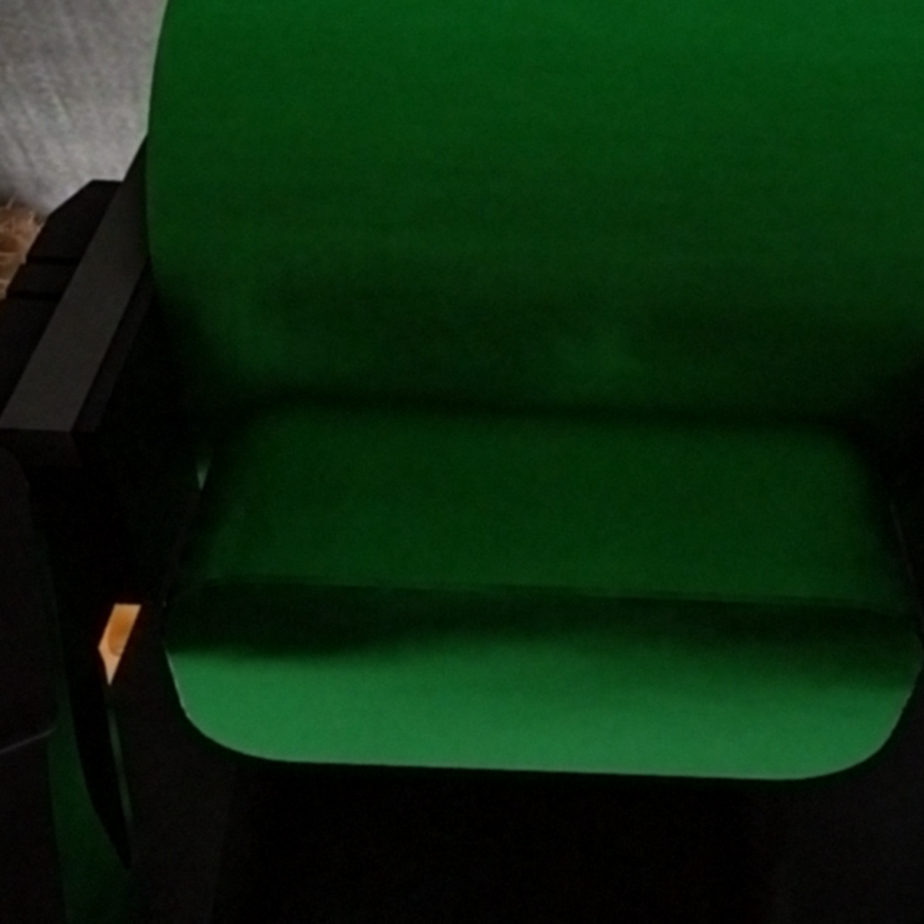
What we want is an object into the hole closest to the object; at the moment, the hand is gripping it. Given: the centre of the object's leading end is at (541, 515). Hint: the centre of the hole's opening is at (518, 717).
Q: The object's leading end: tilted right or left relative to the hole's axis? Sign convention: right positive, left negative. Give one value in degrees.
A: 0.1

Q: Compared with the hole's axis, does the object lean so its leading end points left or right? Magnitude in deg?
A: Right, 0.1°

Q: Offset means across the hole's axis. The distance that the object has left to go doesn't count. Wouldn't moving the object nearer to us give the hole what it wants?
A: Yes

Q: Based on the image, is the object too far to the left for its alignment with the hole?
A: No

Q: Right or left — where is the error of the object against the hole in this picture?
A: Right

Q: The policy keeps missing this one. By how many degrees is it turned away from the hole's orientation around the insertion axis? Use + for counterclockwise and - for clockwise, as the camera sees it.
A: 2.6°

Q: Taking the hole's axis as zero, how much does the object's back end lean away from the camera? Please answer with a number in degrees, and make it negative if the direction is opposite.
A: 0.6

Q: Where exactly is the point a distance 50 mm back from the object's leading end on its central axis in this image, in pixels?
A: (571, 125)

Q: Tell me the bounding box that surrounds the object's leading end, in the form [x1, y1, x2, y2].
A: [227, 325, 850, 783]

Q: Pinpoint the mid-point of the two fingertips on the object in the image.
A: (557, 226)

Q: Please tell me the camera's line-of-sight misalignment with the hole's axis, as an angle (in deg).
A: 26.3°

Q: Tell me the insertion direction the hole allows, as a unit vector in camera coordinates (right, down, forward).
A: [-0.06, 0.79, 0.61]

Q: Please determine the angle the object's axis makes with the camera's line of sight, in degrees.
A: 36.1°

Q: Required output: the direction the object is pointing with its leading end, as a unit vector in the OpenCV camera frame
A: [-0.06, 0.80, 0.60]

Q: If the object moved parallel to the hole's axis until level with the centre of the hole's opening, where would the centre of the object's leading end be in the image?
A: (529, 672)
